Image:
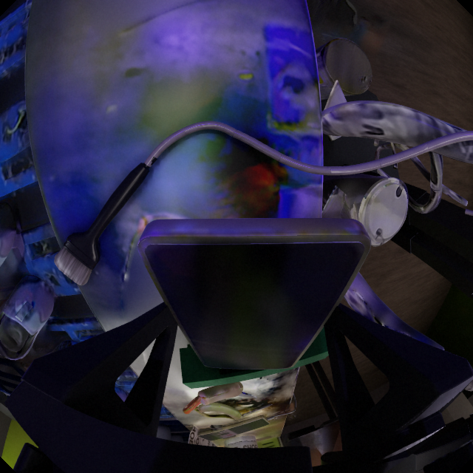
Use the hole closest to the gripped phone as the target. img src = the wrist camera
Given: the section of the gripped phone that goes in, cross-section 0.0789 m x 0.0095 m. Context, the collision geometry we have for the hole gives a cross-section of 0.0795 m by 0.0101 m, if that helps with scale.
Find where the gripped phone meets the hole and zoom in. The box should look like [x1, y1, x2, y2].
[100, 170, 330, 400]
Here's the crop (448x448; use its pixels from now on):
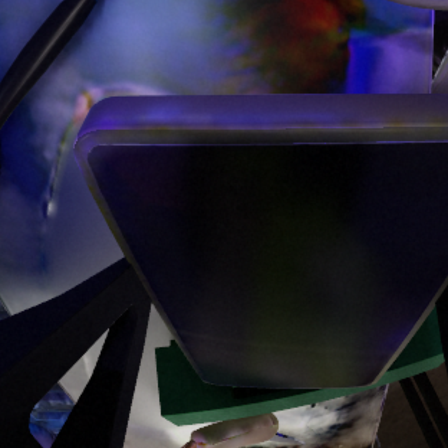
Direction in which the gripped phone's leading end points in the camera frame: [0.03, 0.73, 0.68]

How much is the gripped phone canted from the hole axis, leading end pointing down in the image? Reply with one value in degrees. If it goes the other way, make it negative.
1

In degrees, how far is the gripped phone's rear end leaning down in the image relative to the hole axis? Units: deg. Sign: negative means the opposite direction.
-1

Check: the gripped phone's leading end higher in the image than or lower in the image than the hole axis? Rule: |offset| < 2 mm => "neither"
Lower

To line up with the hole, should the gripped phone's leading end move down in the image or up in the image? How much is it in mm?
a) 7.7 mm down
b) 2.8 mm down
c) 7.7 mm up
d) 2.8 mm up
d
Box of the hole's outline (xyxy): [228, 342, 397, 399]

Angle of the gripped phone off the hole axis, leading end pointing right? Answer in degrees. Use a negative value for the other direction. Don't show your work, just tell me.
-1
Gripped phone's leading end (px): (289, 379)
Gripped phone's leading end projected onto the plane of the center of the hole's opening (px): (289, 379)
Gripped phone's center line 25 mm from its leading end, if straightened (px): (289, 366)
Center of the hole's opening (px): (314, 373)

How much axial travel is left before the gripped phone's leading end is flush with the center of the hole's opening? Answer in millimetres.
Unclear when looking along the axis: probably 0 to 3 mm. A look from the side would settle it.
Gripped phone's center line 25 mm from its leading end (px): (290, 365)

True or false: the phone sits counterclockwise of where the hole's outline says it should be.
False.

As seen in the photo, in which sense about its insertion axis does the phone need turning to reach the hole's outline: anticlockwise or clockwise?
anticlockwise
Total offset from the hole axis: 12.3 mm
